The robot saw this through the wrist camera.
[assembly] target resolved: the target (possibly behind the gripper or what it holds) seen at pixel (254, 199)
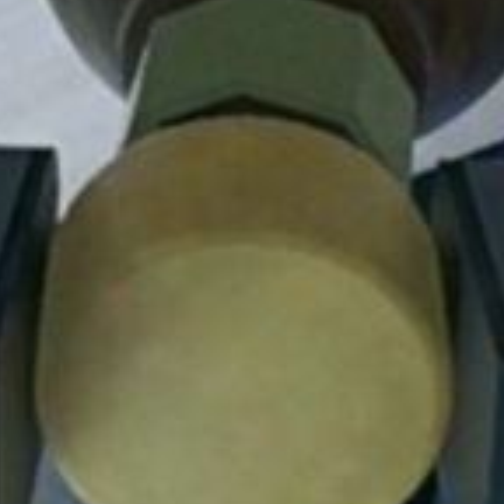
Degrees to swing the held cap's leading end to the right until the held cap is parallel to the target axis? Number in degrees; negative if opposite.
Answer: 5
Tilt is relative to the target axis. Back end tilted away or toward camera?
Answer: toward
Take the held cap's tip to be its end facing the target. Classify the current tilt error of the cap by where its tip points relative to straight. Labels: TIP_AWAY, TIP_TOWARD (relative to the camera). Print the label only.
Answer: TIP_AWAY
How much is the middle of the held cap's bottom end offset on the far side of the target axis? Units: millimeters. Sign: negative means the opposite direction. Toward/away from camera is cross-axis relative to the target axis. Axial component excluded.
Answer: -0.4
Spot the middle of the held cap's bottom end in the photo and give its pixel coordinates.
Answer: (242, 281)
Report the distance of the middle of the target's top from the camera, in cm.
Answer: 16.6 cm
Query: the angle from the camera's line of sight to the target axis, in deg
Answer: 43 degrees
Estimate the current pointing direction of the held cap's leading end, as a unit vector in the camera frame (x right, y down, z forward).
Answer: [-0.01, -0.43, 0.90]
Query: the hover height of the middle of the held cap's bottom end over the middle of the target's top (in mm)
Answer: 10.0 mm
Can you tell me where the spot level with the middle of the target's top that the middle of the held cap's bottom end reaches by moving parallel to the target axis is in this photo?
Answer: (255, 196)
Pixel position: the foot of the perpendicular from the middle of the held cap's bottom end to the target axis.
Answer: (242, 285)
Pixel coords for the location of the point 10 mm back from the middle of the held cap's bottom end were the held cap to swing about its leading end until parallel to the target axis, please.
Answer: (228, 375)
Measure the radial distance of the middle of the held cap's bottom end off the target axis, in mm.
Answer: 0.4 mm
